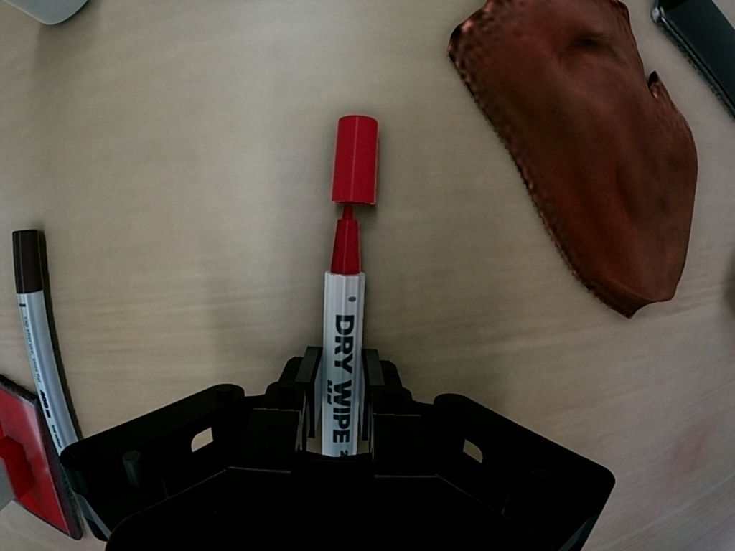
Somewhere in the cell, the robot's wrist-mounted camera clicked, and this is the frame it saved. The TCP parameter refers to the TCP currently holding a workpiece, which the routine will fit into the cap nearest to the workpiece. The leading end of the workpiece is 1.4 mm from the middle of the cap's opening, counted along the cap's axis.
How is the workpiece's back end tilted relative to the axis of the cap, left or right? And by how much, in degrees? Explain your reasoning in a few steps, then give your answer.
Leading end at (348, 206)
50 mm back along its center line: (342, 332)
If it were straight, that would be at (341, 332)
The difference has a component of 1.1 px right
At about 2.5 px/mm, that's 1.1 / 2.5 = 0.4 mm
Its back end leans asin(0.4 / 50) = 0° that way
Answer: 0°

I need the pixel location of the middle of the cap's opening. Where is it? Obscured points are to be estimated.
(352, 202)

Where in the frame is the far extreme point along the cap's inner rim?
(352, 203)

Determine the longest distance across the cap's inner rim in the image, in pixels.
38 px

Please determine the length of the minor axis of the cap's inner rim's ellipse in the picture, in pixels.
2 px

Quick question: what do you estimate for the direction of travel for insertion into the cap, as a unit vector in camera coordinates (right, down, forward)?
[0.06, -0.99, -0.14]

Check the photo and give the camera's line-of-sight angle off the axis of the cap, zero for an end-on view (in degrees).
87°

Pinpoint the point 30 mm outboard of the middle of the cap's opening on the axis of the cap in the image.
(348, 281)

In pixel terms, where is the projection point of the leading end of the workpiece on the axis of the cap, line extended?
(352, 206)

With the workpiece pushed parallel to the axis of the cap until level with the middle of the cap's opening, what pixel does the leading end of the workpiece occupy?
(348, 202)
